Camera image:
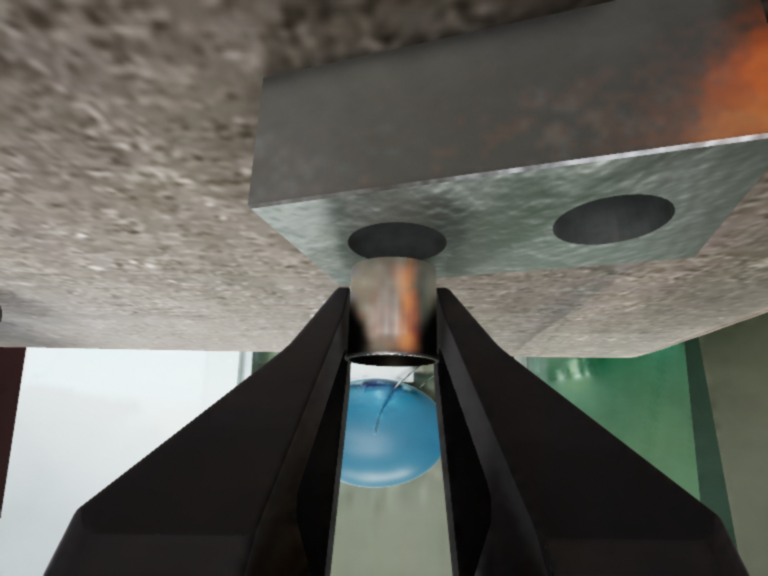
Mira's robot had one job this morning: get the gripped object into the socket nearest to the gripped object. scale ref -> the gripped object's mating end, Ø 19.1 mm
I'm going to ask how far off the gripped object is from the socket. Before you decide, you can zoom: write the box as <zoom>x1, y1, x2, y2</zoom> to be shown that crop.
<zoom>270, 160, 510, 400</zoom>
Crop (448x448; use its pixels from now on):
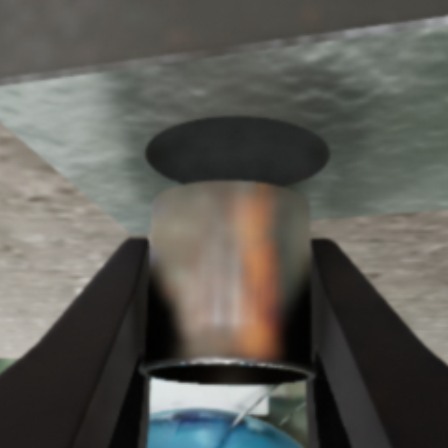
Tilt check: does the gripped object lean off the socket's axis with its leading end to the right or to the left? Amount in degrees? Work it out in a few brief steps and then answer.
Leading end at [231, 206]
20 mm back along its center line: [227, 372]
If it were straight, that would be at [229, 370]
The difference has a component of 1.4 px to the left
At about 8.75 px/mm, that's 1.4 / 8.75 = 0.2 mm
Its back end leans asin(0.2 / 20) = 1° that way, so its leading end points to the right
=> 1° right
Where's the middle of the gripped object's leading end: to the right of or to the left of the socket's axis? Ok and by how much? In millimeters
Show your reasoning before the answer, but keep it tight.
Leading end at [231, 206], socket at [237, 157]
Gap along the axis ≈ 3.3 mm
Pushed straight in, it lands at [231, 181]
Its miss has a component of 5.5 px to the left
Scale that way ≈ 8.45 px/mm
Offset = 5.5 / 8.45 = 0.7 mm
=> 0.7 mm left
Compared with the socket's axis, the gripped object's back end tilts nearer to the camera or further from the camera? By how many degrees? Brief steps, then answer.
If it were straight, the gripped object would be seen about 69° from end-on
It's seen about 72° from end-on
Its back end leans 72 - 69 = 3° further from the camera, so its leading end points nearer to the camera
=> 3° further
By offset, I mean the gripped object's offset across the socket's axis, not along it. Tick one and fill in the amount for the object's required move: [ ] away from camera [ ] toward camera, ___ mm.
Toward camera, 7.1 mm
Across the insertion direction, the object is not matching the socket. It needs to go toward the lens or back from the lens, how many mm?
Toward the lens, 7.1 mm.
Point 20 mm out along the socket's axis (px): [235, 328]
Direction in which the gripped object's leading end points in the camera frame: [0.03, -0.96, 0.27]
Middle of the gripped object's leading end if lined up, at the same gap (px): [236, 184]
